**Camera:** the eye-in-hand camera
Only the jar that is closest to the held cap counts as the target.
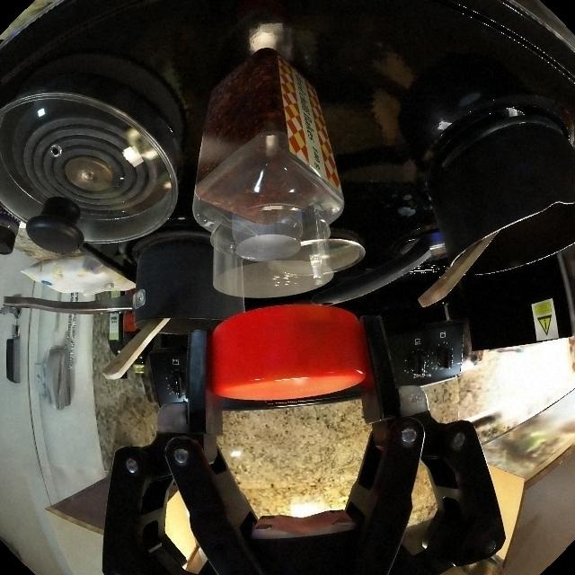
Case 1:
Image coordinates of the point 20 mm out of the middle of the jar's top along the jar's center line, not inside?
x=277, y=331
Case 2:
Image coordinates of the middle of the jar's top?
x=273, y=283
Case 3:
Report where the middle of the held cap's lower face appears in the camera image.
x=286, y=334
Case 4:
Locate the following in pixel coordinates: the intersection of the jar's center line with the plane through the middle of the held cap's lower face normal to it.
x=277, y=336
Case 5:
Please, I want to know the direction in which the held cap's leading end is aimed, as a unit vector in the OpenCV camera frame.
[-0.08, -0.87, 0.49]
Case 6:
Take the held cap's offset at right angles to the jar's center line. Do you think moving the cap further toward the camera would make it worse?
Yes
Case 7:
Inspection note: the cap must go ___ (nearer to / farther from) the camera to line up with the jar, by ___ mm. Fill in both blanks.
Farther from, 3.6 mm
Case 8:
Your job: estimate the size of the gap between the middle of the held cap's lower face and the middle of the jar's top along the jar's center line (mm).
22.0 mm
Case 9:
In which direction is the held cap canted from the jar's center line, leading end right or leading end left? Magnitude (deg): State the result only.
Right, 1°
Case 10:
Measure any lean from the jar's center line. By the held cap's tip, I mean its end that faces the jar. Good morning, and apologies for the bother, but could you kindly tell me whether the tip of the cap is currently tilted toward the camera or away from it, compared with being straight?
Away
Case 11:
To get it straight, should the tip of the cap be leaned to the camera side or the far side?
Lean it 14° to the camera side.
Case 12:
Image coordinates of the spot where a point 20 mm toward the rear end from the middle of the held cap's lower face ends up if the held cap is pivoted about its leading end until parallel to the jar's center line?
x=290, y=385
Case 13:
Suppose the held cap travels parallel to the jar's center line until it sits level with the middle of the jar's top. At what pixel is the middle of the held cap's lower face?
x=281, y=280
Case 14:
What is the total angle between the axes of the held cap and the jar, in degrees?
14°
